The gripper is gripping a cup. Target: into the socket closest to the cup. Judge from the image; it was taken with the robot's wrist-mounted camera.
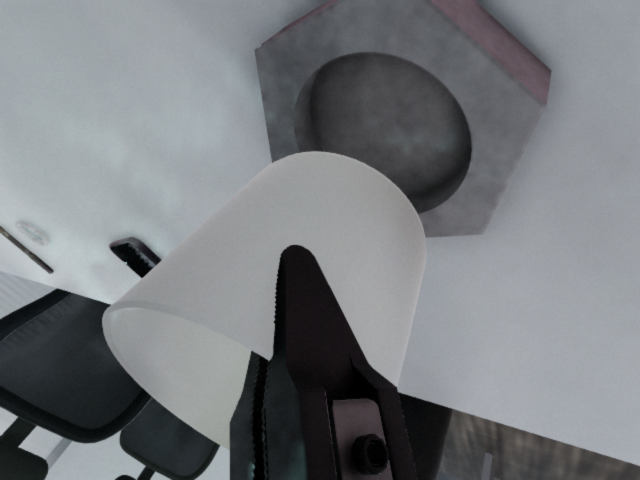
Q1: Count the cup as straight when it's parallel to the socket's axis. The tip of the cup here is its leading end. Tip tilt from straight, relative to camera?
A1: 9° away from the camera.
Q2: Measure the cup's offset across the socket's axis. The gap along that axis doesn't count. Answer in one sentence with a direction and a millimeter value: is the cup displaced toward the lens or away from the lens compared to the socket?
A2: It is displaced 17.1 mm away from the lens.
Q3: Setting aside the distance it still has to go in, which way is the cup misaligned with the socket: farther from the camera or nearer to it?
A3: Farther
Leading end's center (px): (333, 233)
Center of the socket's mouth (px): (374, 147)
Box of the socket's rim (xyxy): [293, 52, 471, 216]
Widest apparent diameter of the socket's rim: 186 px
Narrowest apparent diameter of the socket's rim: 154 px
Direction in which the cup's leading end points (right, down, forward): [0.39, -0.62, 0.69]
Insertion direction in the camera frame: [0.43, -0.70, 0.57]
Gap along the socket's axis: 38.5 mm
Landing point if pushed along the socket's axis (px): (366, 177)
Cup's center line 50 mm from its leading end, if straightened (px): (272, 337)
